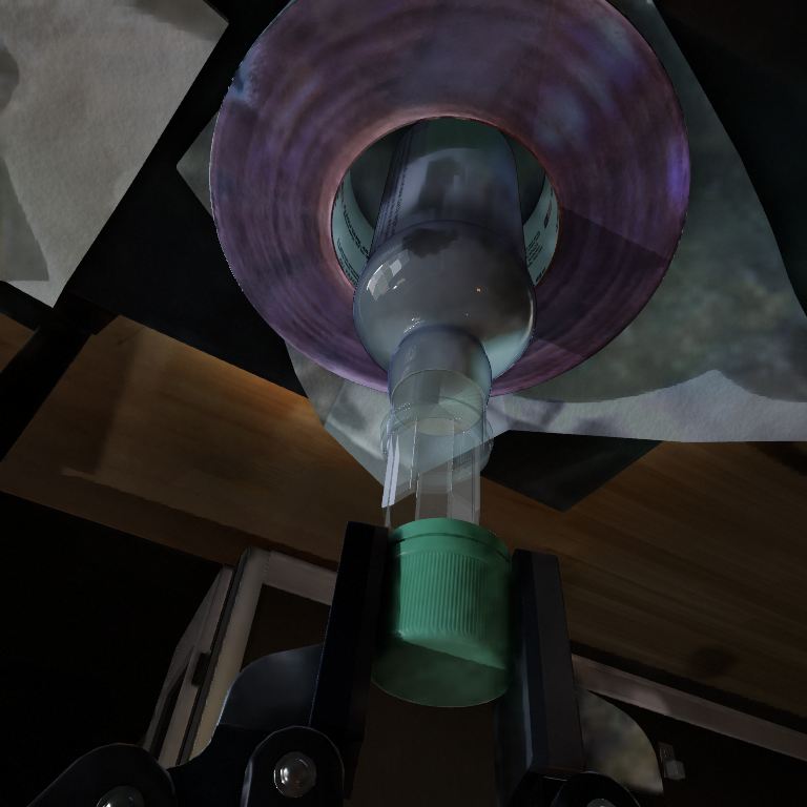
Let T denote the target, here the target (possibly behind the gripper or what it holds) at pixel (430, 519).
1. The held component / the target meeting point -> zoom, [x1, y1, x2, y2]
[270, 480, 560, 770]
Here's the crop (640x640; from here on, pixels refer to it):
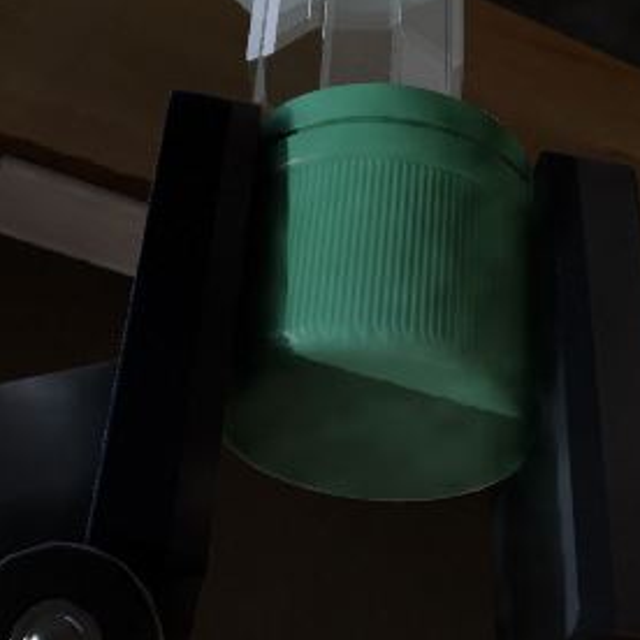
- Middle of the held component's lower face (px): [385, 173]
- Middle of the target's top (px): [354, 86]
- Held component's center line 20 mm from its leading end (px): [372, 398]
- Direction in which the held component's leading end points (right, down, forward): [0.10, -0.65, 0.75]
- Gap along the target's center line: 8.6 mm
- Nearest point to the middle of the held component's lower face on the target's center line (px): [349, 169]
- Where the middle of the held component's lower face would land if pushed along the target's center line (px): [388, 90]

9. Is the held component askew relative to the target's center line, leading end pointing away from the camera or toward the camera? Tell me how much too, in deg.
Away, 3 deg

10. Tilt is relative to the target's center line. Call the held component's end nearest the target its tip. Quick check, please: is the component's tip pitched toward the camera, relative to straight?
No

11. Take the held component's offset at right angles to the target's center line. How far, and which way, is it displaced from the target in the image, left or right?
3.1 mm right

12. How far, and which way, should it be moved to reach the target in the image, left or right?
3.1 mm left
